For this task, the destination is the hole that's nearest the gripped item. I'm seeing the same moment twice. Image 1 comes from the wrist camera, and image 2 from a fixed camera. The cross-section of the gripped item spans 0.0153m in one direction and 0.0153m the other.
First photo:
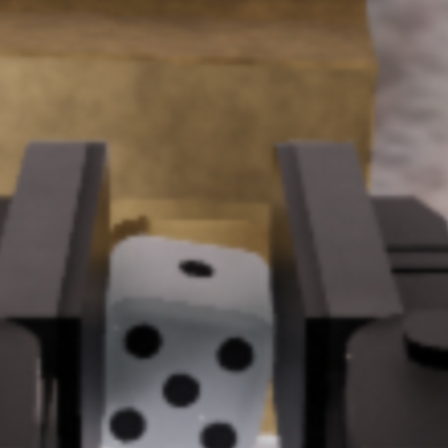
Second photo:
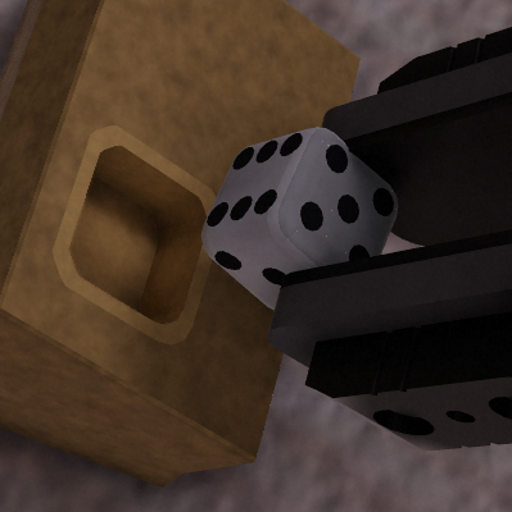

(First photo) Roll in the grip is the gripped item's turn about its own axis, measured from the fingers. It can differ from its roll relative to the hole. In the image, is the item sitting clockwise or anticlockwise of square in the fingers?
clockwise
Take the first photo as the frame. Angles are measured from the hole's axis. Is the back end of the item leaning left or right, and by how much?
Right, 2°
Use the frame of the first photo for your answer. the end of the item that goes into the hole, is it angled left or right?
left
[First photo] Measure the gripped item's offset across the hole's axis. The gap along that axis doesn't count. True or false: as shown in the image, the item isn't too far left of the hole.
False
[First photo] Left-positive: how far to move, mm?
-1 mm
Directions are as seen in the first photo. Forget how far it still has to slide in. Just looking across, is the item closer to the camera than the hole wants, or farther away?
closer
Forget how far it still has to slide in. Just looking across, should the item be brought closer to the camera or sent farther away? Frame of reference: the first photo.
farther away
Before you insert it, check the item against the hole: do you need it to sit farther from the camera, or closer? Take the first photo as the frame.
Farther
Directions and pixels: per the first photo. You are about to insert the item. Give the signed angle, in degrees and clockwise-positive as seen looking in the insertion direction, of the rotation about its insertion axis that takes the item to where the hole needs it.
-8°
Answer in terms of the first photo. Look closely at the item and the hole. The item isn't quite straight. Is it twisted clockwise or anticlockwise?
clockwise
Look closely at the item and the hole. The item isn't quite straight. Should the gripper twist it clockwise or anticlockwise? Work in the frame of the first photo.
anticlockwise
